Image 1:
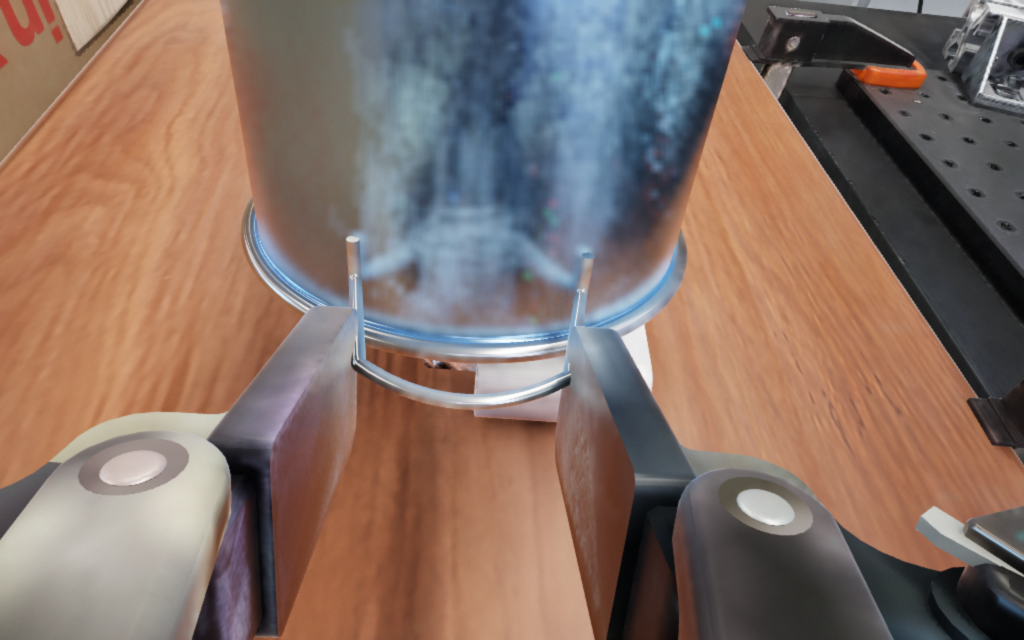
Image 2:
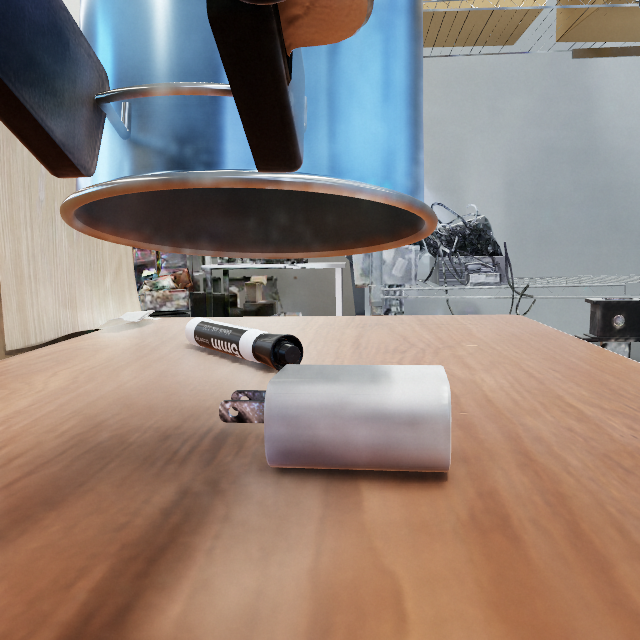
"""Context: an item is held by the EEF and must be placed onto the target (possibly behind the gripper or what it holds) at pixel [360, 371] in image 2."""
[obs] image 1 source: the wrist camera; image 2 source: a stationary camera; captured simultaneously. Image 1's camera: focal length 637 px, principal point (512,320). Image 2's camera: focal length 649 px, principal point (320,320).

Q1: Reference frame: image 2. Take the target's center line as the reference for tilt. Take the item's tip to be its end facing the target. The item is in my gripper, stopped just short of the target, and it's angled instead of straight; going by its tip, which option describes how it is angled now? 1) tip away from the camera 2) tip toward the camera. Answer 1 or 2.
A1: 2

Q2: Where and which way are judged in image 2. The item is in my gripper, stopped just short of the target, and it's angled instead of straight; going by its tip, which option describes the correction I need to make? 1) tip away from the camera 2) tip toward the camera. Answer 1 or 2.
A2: 1

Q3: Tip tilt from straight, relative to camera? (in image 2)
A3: 8.9° toward the camera.

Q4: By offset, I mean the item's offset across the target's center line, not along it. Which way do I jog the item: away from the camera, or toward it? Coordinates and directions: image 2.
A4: away

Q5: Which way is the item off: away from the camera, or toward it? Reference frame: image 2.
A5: toward

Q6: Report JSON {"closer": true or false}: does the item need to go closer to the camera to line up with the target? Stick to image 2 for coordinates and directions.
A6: {"closer": false}

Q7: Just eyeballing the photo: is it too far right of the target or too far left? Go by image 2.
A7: It's too far left.

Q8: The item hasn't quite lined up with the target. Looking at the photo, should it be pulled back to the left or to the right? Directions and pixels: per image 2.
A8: It should be pulled back to the right.
